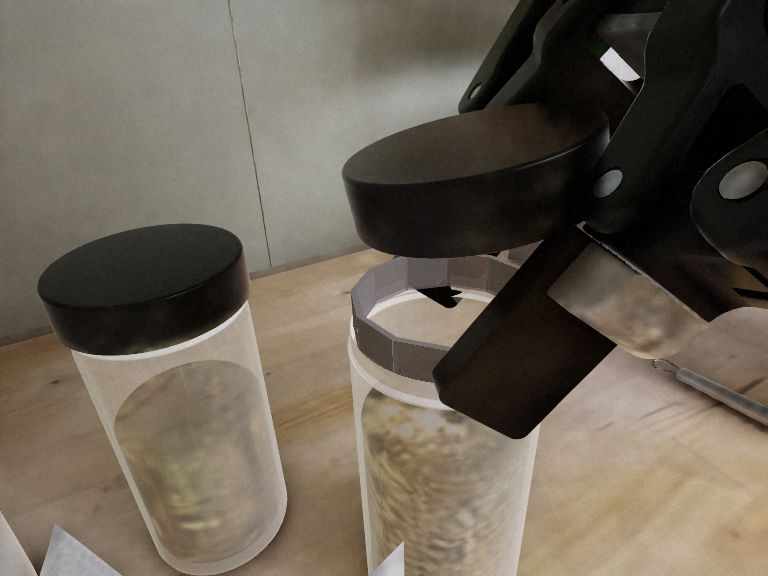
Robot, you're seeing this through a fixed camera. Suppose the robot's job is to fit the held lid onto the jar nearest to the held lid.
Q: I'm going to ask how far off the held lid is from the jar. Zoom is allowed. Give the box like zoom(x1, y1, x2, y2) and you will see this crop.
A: zoom(230, 0, 670, 440)
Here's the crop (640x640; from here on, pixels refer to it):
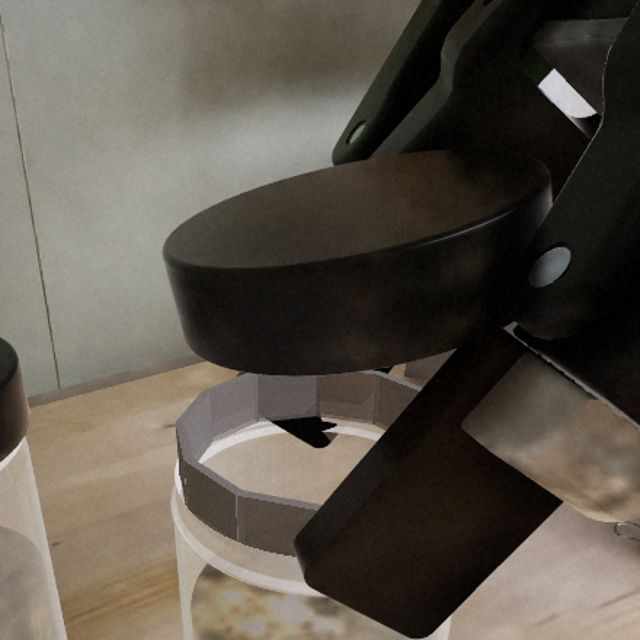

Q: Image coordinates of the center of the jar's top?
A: (319, 422)

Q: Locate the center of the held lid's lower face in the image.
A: (357, 293)

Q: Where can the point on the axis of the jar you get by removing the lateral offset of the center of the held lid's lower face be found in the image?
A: (324, 297)

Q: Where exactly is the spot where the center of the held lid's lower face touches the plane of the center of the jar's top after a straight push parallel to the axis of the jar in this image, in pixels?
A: (349, 417)

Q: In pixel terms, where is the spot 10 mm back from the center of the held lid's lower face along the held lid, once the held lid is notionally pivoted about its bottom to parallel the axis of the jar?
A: (361, 222)

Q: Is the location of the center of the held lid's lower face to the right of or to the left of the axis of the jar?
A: right

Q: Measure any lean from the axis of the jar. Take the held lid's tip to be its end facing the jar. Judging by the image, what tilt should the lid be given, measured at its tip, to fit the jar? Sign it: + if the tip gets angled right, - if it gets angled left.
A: -11°

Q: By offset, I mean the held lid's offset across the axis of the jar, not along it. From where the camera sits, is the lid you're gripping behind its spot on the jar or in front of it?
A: Behind

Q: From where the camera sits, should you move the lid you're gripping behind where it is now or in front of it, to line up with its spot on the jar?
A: In front

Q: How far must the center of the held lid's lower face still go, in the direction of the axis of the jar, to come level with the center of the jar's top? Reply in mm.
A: 20.2 mm

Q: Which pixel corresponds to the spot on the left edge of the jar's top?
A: (178, 415)

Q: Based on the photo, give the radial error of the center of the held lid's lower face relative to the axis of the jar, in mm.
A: 5.1 mm
